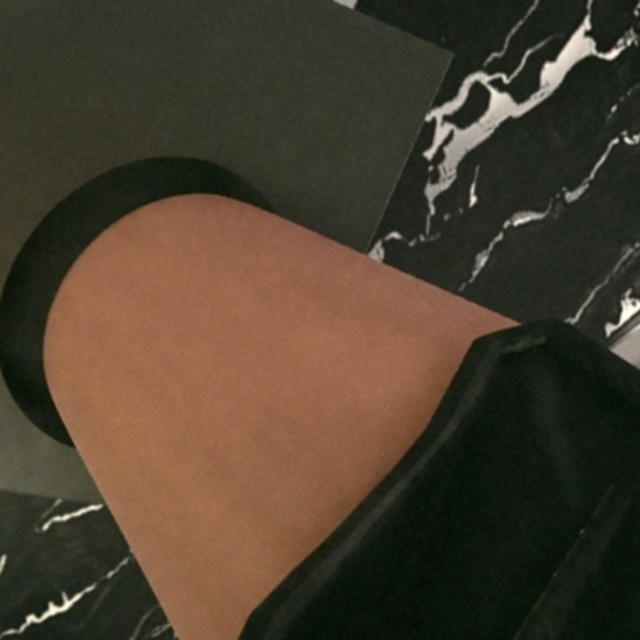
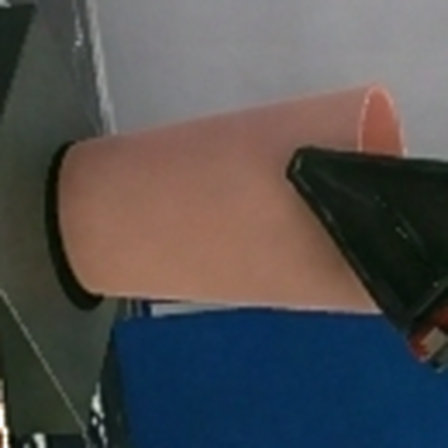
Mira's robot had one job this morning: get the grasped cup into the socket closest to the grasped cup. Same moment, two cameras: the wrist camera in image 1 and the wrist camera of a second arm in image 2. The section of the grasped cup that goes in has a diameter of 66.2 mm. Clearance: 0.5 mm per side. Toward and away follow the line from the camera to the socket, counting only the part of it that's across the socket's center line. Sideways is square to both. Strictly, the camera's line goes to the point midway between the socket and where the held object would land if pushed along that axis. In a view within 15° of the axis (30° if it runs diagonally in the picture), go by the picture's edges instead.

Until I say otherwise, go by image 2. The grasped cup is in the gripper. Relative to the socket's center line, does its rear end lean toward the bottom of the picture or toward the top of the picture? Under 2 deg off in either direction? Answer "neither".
neither
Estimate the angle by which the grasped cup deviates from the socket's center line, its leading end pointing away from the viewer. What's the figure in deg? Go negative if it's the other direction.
-0.3
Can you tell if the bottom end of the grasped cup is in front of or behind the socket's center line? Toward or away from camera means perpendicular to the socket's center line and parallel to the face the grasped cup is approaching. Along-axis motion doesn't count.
behind
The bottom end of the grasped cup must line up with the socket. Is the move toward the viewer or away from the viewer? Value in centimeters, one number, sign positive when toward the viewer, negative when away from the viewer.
0.61
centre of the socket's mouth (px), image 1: (151, 312)
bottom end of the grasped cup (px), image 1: (176, 327)
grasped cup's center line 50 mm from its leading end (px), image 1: (296, 441)
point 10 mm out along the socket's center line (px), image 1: (172, 331)
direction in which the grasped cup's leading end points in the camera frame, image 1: [-0.46, -0.42, 0.78]
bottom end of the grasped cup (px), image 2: (86, 218)
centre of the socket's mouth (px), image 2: (80, 227)
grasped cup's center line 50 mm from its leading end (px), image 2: (199, 212)
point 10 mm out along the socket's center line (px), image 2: (102, 226)
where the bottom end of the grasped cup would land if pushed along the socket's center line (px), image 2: (85, 219)
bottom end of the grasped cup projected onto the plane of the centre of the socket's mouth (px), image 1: (174, 326)
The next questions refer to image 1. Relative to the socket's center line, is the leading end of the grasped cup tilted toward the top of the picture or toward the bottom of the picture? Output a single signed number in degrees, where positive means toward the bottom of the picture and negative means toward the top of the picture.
-0.4
